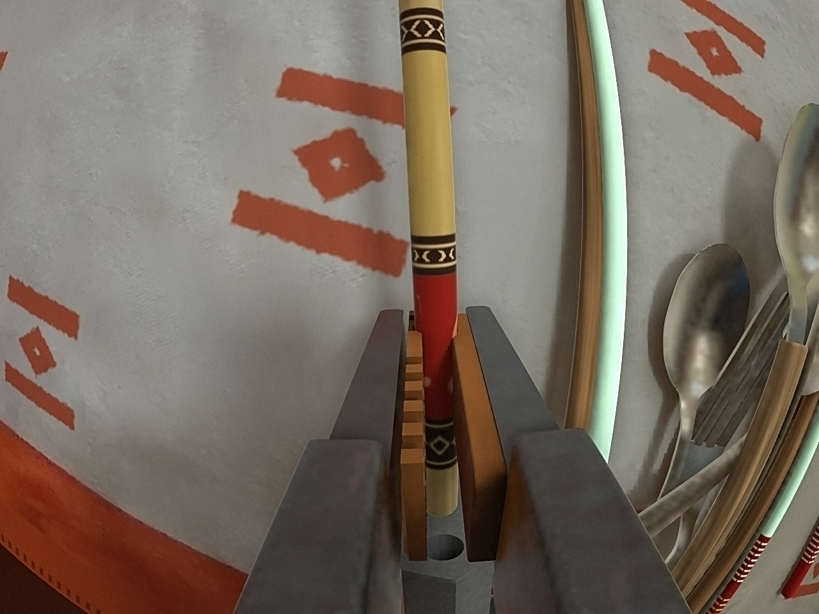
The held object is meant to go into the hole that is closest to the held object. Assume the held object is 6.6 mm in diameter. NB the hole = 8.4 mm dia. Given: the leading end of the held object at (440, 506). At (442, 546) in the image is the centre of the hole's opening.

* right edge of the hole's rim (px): (464, 546)
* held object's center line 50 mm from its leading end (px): (433, 243)
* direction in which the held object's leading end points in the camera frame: [0.05, 0.95, 0.30]
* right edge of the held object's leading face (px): (457, 506)
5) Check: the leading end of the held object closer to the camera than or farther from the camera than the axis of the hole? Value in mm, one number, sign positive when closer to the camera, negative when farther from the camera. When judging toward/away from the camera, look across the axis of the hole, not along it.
-3
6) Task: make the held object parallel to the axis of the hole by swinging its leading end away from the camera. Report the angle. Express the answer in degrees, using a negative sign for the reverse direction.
-11
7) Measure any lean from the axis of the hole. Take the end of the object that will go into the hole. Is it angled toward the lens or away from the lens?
Away from the lens
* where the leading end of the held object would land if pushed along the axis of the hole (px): (440, 537)
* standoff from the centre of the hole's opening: 8 mm
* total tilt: 11 deg
